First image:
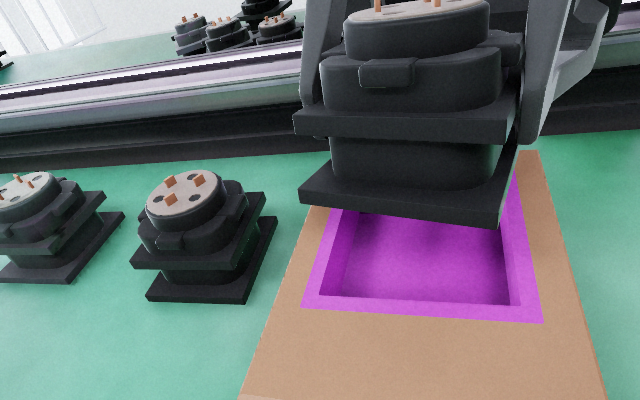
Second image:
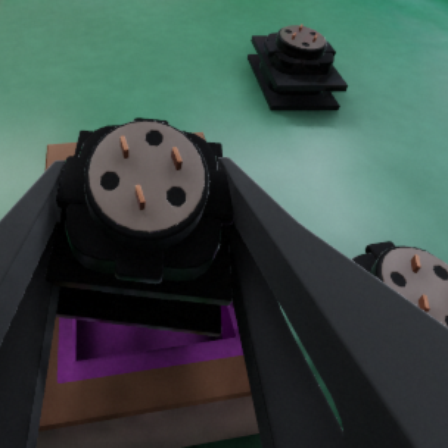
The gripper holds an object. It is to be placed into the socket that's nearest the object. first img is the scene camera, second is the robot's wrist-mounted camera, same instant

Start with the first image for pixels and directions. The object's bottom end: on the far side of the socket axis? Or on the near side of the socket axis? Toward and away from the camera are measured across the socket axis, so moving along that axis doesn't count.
far side
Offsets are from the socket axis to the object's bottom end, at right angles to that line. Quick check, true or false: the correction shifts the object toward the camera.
True
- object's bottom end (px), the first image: (418, 169)
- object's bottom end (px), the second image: (142, 231)
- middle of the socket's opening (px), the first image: (418, 228)
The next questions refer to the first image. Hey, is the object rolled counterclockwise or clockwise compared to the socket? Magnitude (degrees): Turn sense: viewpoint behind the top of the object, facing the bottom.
12.6 degrees clockwise
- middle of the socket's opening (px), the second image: (143, 258)
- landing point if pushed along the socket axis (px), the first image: (423, 223)
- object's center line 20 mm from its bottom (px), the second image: (144, 201)
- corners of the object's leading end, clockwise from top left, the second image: (86, 154), (211, 166), (219, 337), (52, 316)
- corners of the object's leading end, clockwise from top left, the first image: (298, 204), (372, 133), (522, 140), (497, 231)
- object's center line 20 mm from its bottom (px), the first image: (415, 85)
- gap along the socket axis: 17 mm
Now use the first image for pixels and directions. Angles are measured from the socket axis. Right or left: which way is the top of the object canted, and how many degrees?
Right, 2.9 degrees
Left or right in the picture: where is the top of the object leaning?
Right
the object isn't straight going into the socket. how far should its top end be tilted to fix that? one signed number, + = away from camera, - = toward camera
-10.0°
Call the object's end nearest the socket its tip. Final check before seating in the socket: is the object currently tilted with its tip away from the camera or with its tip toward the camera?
It is tilted with its tip 10.0° toward the camera.
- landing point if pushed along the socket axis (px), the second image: (141, 263)
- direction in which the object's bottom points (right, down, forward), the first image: [0.14, 0.87, 0.47]
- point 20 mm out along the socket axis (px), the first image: (412, 164)
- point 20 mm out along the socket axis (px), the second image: (146, 220)
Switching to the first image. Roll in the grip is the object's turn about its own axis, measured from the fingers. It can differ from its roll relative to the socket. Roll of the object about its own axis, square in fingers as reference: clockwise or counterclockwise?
clockwise
